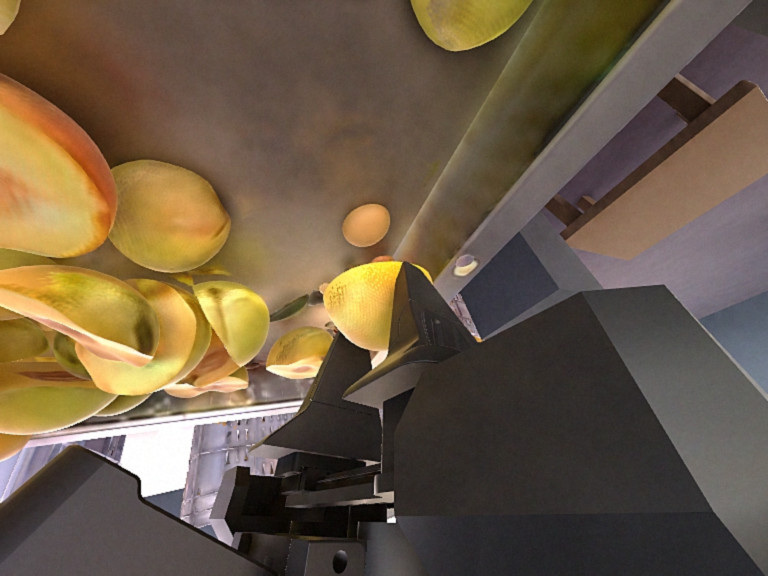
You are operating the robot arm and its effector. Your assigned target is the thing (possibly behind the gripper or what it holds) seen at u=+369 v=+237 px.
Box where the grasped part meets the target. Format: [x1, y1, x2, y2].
[310, 170, 470, 330]
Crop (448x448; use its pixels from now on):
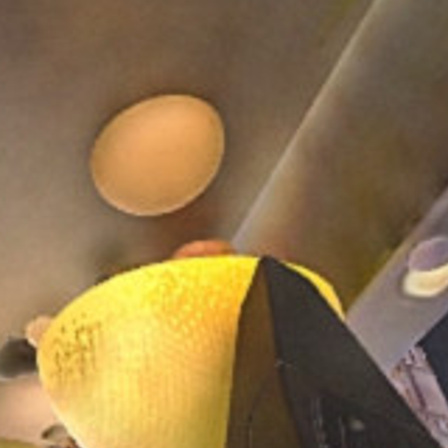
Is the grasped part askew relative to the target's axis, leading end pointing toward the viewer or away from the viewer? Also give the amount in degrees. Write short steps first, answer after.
Leading end at (197, 343)
20 mm back along its center line: (223, 438)
If it were straight, that would be at (221, 436)
The difference has a component of 3.1 px away from the viewer
At about 2.4 px/mm, that's 3.1 / 2.4 = 1.3 mm
Its rear end leans asin(1.3 / 20) = 4° that way, so its leading end points toward the viewer
So: Toward, 4 degrees
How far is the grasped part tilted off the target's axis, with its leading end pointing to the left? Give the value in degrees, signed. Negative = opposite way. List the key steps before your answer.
Leading end at (197, 343)
20 mm back along its center line: (223, 438)
If it were straight, that would be at (221, 436)
The difference has a component of 1.0 px to the right
At about 5.66 px/mm, that's 1.0 / 5.66 = 0.2 mm
Its rear end leans asin(0.2 / 20) = 1° that way, so its leading end points to the left
So: 1
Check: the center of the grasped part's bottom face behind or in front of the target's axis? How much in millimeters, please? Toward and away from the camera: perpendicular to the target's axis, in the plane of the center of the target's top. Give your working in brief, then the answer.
Leading end at (197, 343), target at (166, 189)
Gap along the axis ≈ 41.6 mm
Pushed straight on, it lands at (156, 188)
Its miss has a component of 4.1 px toward the viewer
Scale that way ≈ 3.2 px/mm
Offset = 4.1 / 3.2 = 1.3 mm
So: In front, 1.3 mm
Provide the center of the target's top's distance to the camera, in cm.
17.2 cm
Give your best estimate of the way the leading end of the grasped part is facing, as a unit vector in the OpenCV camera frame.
[-0.24, -0.84, 0.49]
